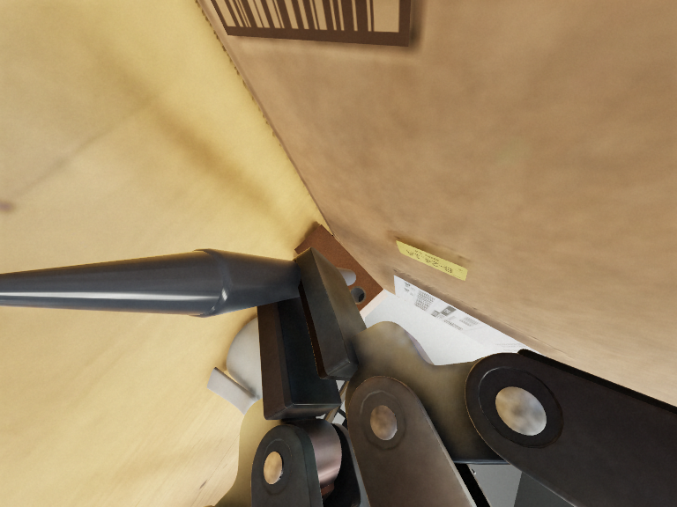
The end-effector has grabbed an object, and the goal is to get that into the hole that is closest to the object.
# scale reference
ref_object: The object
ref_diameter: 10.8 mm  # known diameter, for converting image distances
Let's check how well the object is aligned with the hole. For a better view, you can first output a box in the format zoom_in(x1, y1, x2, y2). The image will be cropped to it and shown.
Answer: zoom_in(320, 240, 420, 340)
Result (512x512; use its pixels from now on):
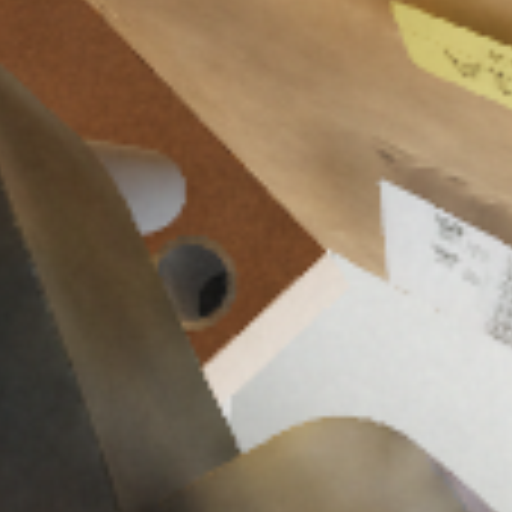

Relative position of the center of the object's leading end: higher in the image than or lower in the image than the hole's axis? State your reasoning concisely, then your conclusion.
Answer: Leading end at (147, 190), hole at (190, 282)
Gap along the axis ≈ 32.6 mm
Pushed straight in, it lands at (195, 229)
Its miss has a component of 52.5 px toward the top of the picture
Scale that way ≈ 6.34 px/mm
Offset = 52.5 / 6.34 = 8.3 mm
=> Higher
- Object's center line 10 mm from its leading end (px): (131, 190)
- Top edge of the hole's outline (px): (189, 243)
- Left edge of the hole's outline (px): (153, 283)
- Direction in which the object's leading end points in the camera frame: [0.23, 0.10, 0.97]
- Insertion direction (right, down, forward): [0.28, 0.29, 0.92]
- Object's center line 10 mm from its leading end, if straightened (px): (128, 174)
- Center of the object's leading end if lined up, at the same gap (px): (140, 252)
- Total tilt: 12 deg
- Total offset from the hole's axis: 8.3 mm
